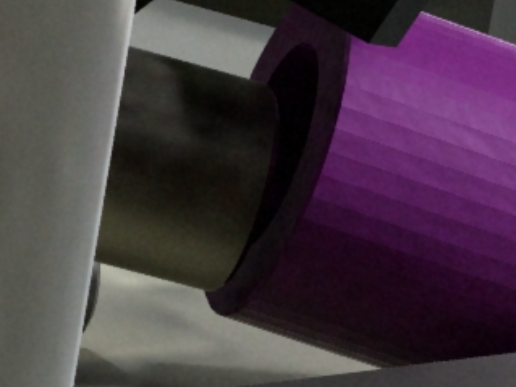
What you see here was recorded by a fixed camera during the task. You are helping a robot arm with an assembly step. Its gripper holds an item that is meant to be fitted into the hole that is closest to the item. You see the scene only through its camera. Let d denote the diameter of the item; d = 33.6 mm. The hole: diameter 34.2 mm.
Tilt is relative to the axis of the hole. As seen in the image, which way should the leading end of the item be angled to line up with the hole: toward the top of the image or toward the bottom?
bottom
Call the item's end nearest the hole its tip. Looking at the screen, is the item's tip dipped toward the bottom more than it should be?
No
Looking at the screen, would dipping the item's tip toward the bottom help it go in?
Yes
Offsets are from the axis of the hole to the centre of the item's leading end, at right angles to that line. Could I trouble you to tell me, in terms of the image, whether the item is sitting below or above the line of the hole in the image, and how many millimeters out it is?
Below, 8 mm
